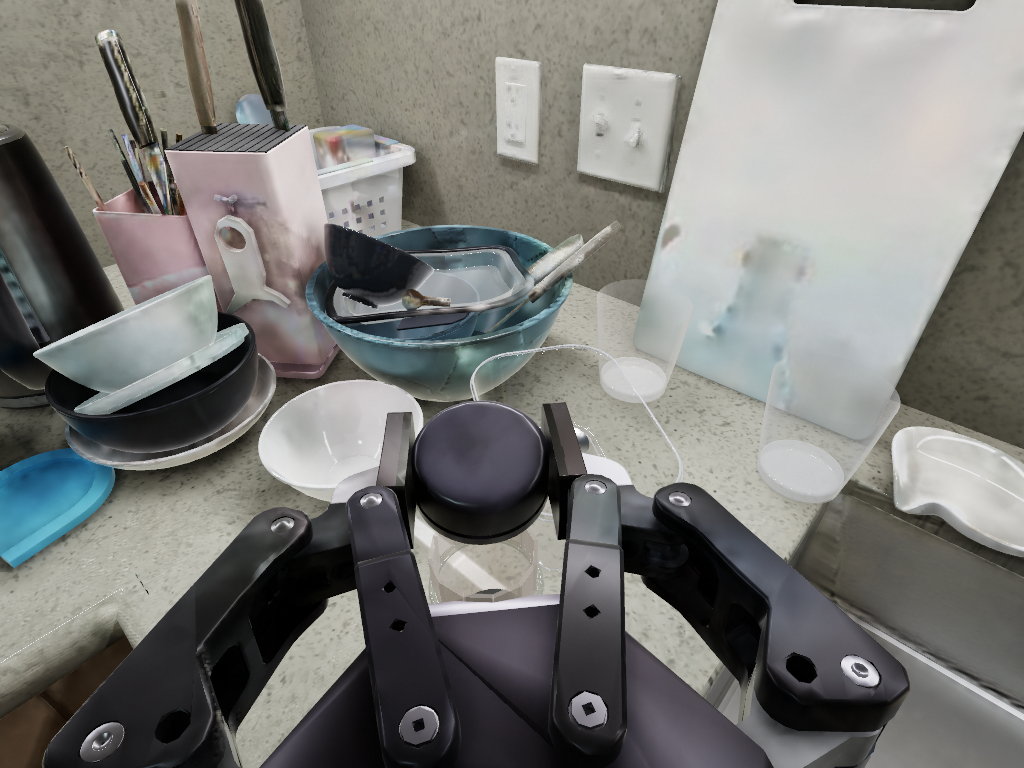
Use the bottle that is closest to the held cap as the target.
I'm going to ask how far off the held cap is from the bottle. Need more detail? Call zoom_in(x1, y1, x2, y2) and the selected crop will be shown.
zoom_in(270, 400, 590, 720)
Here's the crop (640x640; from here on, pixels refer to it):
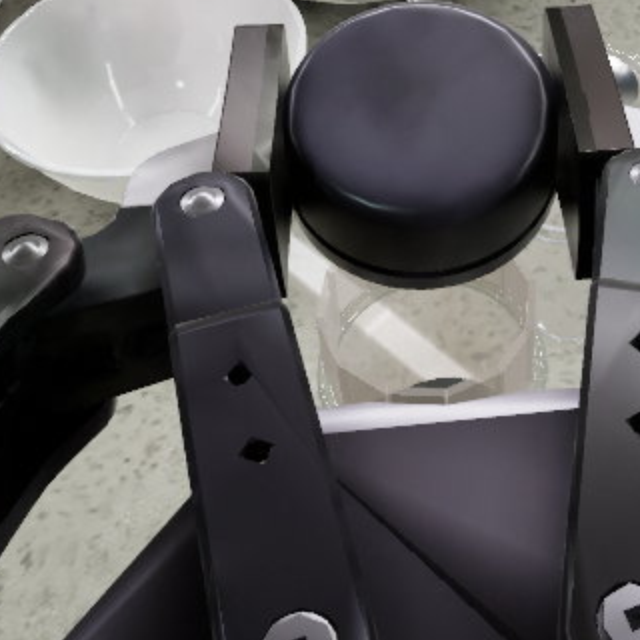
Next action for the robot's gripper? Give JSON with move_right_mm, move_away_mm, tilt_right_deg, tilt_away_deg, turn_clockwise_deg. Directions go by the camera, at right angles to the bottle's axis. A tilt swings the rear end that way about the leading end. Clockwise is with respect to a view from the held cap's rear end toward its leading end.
{"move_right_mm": -0.5, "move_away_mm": -6.2, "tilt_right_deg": -1, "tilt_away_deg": 11, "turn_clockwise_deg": 0}
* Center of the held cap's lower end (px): (423, 166)
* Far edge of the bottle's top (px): (422, 214)
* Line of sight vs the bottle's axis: 37.2°
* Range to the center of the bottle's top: 19.3 cm
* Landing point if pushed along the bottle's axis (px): (428, 267)
